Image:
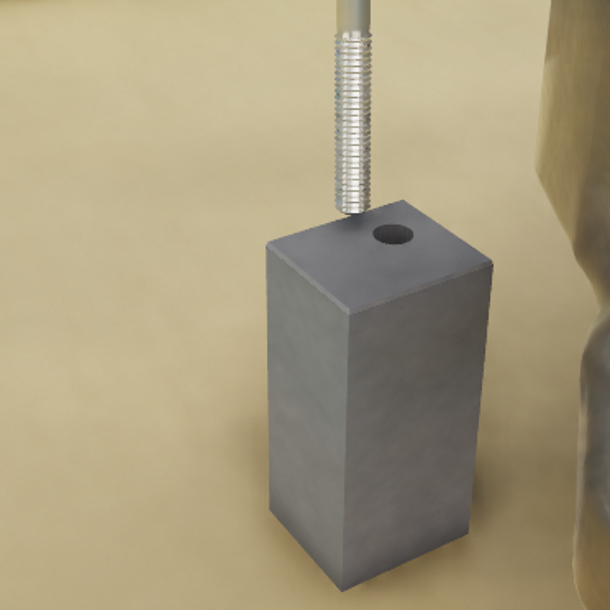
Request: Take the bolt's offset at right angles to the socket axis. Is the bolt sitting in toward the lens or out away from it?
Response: out

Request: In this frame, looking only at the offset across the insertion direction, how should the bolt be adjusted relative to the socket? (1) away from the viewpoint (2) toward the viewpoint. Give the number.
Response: 2

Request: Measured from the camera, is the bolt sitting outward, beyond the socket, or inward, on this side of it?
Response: Outward

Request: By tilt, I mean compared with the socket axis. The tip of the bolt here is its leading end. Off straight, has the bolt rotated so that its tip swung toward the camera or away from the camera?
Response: Toward the camera

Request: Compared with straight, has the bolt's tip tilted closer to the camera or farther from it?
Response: Closer to the camera.

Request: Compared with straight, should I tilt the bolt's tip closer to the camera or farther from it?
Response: Farther from the camera.

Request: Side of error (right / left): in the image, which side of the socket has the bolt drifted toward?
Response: Left

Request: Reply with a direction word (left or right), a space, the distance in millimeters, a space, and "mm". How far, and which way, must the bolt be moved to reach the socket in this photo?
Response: right 6 mm

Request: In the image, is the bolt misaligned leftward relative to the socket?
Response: Yes
